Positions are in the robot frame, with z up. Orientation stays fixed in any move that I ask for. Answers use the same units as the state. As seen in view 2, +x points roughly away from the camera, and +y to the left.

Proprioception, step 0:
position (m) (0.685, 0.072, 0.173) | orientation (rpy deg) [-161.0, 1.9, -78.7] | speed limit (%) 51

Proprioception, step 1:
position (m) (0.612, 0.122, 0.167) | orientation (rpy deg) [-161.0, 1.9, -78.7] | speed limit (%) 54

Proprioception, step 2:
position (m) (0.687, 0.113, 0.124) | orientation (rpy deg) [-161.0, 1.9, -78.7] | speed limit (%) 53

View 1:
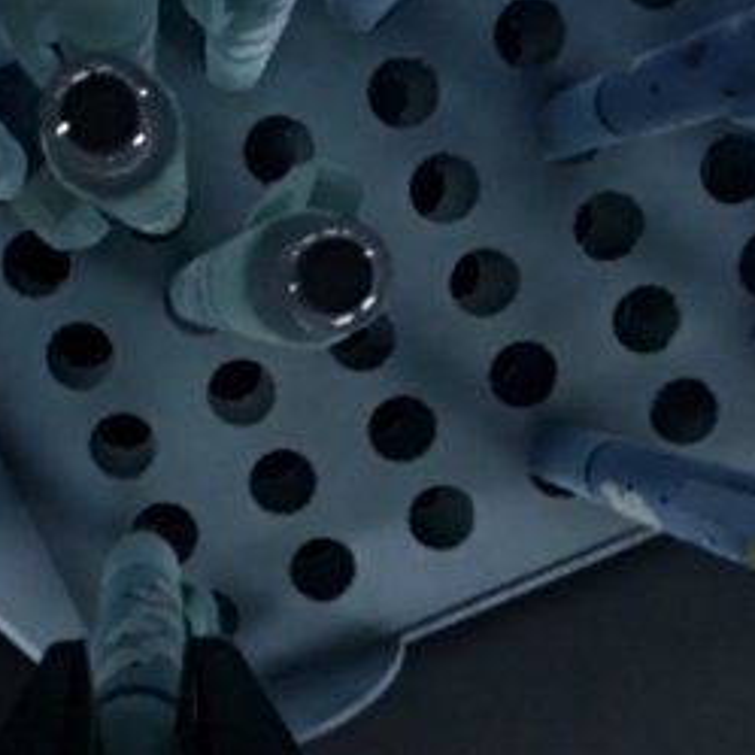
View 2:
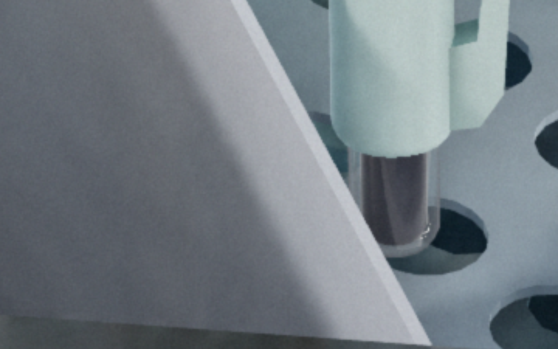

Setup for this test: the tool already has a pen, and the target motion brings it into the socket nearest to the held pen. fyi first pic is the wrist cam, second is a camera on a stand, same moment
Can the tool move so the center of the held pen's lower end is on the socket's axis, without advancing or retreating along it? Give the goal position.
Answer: (0.690, 0.110, 0.124)
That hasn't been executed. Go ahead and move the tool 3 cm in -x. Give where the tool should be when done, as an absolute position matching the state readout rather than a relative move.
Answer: (0.657, 0.113, 0.124)
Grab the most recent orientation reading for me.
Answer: [-161.0, 1.9, -78.7]
